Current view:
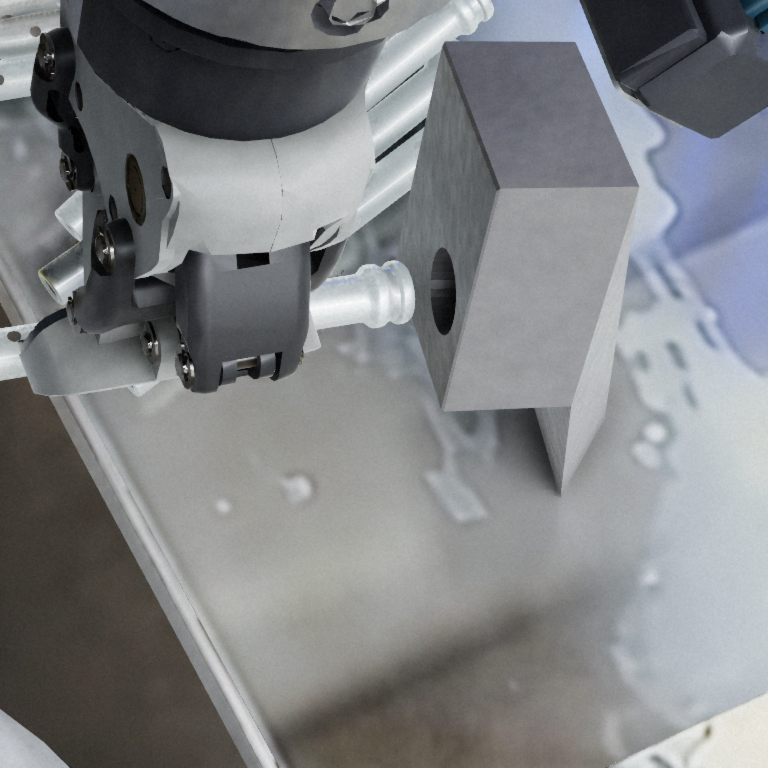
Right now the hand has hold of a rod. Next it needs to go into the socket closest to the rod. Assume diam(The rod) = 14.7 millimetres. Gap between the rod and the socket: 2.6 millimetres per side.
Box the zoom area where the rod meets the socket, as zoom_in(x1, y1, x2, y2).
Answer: zoom_in(270, 190, 500, 420)
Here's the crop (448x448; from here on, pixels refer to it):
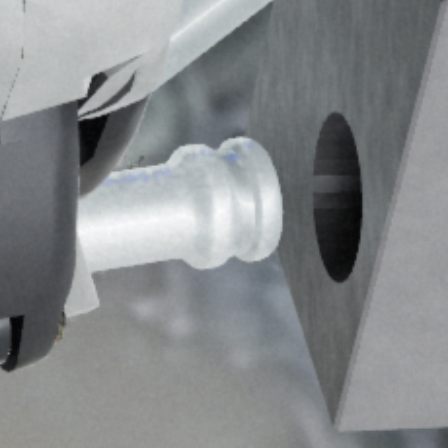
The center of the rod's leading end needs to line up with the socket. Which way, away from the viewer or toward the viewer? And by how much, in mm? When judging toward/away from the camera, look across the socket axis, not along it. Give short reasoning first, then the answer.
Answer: Leading end at x=260, y=197, socket at x=337, y=197
Gap along the axis ≈ 6.4 mm
Pushed straight in, it lands at x=311, y=195
Its miss has a component of 25.7 px away from the viewer
Scale that way ≈ 2.42 px/mm
Offset = 25.7 / 2.42 = 10.6 mm
=> toward, 10.6 mm
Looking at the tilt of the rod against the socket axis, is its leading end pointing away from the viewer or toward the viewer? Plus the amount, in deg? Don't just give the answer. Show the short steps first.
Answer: If it were straight, the rod would be seen about 74° from end-on
It's seen about 68° from end-on
Its back end leans 74 - 68 = 6° toward the viewer, so its leading end points away from the viewer
=> away, 6 deg
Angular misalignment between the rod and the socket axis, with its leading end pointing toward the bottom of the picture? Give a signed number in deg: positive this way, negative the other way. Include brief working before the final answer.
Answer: Leading end at x=260, y=197
20 mm back along its center line: x=103, y=221
If it were straight, that would be at x=96, y=201
The difference has a component of 20.2 px toward the bottom of the picture
At about 8.52 px/mm, that's 20.2 / 8.52 = 2.4 mm
Its back end leans asin(2.4 / 20) = 7° that way, so its leading end points toward the top of the picture
=> -7
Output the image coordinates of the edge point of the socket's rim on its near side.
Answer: x=362, y=196
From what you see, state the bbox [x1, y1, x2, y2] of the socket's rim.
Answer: [312, 112, 362, 282]
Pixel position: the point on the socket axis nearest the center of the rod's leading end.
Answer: x=284, y=198
